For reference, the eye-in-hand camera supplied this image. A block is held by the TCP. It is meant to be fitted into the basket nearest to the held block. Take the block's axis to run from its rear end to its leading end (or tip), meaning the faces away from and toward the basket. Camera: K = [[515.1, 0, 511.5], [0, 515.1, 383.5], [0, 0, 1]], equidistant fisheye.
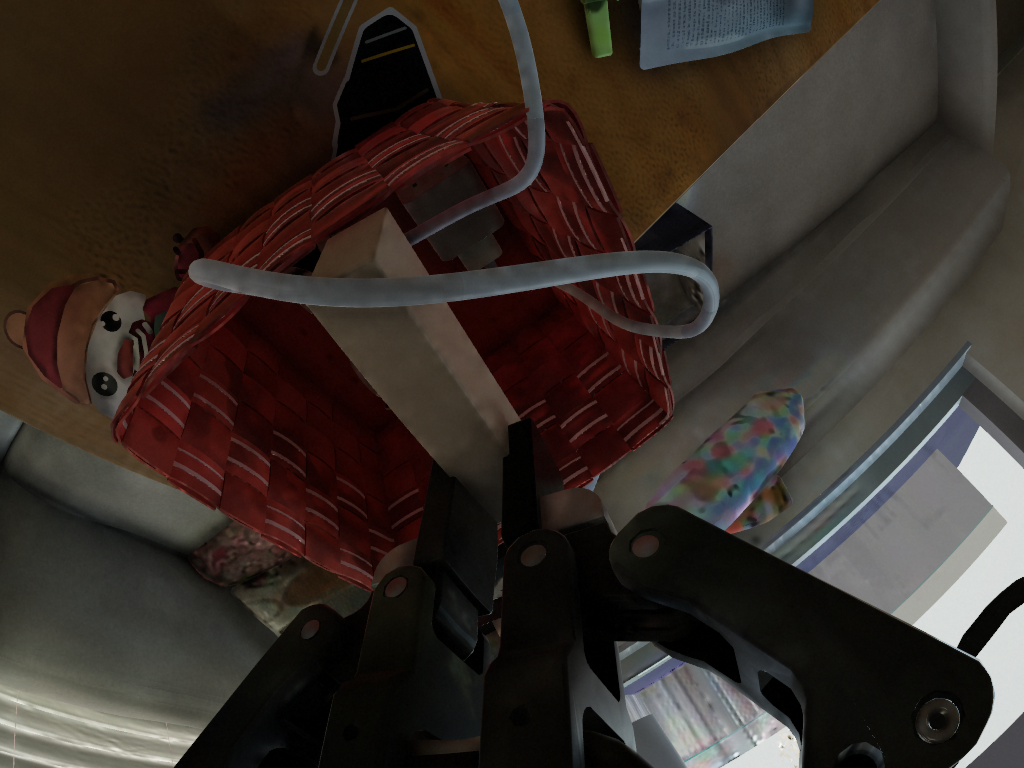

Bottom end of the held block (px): (442, 351)
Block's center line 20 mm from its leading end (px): (444, 408)
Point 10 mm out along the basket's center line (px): (453, 438)
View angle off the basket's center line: 44°
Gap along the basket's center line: 8.3 mm
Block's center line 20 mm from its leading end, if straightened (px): (469, 405)
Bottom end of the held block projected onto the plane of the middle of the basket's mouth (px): (433, 333)
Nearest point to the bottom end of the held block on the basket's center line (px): (451, 434)

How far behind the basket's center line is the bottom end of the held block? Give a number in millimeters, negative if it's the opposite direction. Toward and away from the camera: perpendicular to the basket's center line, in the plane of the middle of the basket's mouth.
-26.8

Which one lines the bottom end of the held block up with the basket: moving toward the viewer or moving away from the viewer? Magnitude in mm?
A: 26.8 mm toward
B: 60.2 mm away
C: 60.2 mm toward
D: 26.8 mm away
D

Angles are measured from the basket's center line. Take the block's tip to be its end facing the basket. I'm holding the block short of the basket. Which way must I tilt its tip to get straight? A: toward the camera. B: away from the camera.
A

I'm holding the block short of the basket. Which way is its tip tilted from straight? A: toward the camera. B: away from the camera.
B

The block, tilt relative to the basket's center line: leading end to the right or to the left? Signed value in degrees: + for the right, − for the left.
14

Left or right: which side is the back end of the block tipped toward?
Left
